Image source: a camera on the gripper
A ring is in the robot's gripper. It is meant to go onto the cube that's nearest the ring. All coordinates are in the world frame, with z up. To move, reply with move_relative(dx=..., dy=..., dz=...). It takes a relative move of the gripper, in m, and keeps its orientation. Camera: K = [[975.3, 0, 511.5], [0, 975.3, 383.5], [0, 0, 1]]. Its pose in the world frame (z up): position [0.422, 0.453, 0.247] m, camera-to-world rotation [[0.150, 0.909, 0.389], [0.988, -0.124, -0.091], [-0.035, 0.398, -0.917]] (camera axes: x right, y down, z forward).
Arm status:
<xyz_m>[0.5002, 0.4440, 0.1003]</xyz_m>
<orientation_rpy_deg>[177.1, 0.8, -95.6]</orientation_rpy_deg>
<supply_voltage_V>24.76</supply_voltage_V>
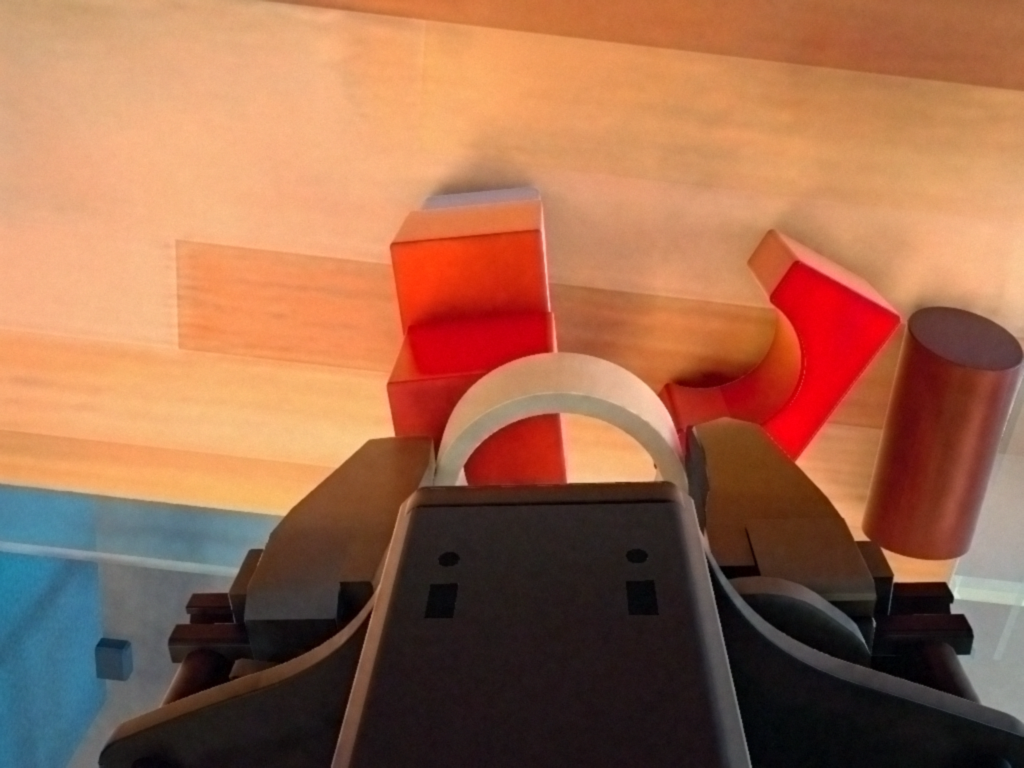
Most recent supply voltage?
24.76 V
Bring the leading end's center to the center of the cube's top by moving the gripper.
move_relative(dx=-0.0015, dy=-0.0139, dz=-0.0036)
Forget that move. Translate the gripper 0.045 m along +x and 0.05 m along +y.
move_relative(dx=0.0450, dy=0.0500, dz=0.0000)
